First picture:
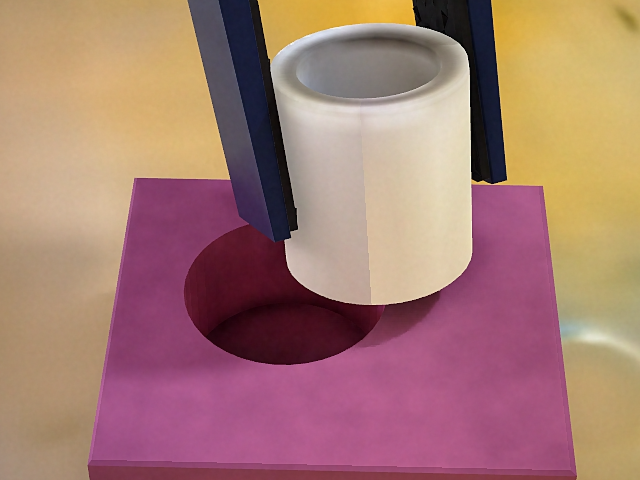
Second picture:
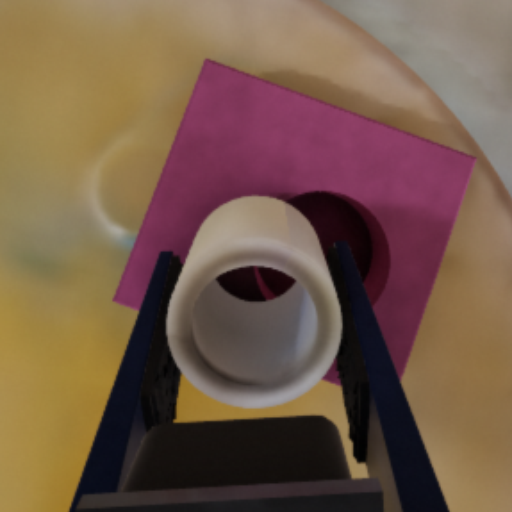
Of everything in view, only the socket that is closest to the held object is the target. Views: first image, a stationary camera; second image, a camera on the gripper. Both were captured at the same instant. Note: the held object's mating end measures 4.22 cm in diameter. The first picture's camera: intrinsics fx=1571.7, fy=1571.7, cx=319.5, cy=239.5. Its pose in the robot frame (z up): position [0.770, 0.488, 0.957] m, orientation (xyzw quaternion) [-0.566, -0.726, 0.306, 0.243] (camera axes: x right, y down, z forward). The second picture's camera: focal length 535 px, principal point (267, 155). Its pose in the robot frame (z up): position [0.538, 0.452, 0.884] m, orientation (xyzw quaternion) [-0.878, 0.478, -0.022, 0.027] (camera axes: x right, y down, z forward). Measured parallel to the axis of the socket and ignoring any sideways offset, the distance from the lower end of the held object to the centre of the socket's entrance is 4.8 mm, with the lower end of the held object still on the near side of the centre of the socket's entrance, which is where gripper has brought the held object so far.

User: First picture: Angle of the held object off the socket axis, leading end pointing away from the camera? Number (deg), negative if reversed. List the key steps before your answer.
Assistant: Leading end at (379, 255)
30 mm back along its center line: (372, 137)
If it were straight, that would be at (383, 154)
The difference has a component of 19.5 px away from the camera
At about 3.03 px/mm, that's 19.5 / 3.03 = 6.4 mm
Its back end leans asin(6.4 / 30) = 12° that way, so its leading end points towards the camera
Answer: -12

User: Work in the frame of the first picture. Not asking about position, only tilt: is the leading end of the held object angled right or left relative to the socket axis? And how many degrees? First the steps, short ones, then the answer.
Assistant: Leading end at (379, 255)
30 mm back along its center line: (372, 137)
If it were straight, that would be at (383, 154)
The difference has a component of 10.5 px left
At about 4.65 px/mm, that's 10.5 / 4.65 = 2.3 mm
Its back end leans asin(2.3 / 30) = 4° that way, so its leading end points right
Answer: 4° right

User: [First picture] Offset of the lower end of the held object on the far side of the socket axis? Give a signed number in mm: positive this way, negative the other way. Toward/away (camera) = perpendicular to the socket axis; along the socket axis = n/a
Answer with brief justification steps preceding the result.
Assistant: Leading end at (379, 255), socket at (285, 288)
Gap along the axis ≈ 4.8 mm
Pushed straight in, it lands at (378, 269)
Its miss has a component of 20.1 px away from the camera
Scale that way ≈ 3.13 px/mm
Offset = 20.1 / 3.13 = 6.4 mm
Answer: 6.4
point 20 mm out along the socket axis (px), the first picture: (284, 224)
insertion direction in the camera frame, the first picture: [-0.01, 0.72, 0.69]
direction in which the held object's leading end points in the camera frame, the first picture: [0.07, 0.85, 0.52]
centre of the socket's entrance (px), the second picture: (322, 259)
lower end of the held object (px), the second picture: (256, 257)
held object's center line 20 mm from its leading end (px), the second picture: (255, 282)
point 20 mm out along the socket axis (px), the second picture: (329, 267)
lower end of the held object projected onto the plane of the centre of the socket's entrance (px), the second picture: (256, 256)
